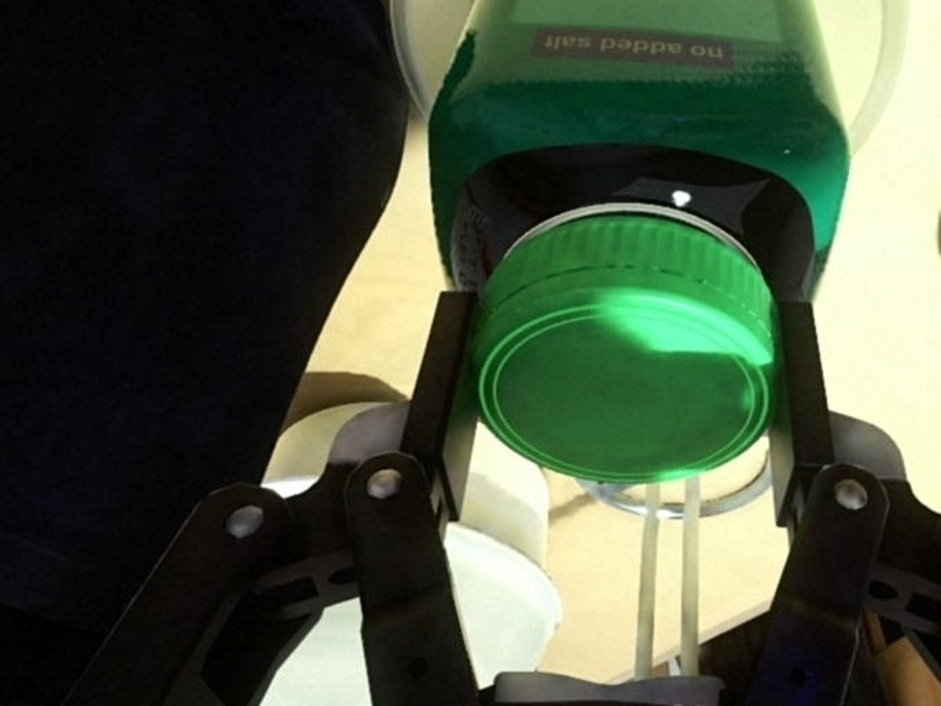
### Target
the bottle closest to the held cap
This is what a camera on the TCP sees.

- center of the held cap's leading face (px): [628, 327]
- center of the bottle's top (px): [629, 318]
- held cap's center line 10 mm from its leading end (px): [626, 366]
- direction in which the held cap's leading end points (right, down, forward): [0.02, -0.69, 0.73]
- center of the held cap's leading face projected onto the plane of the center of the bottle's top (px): [629, 321]
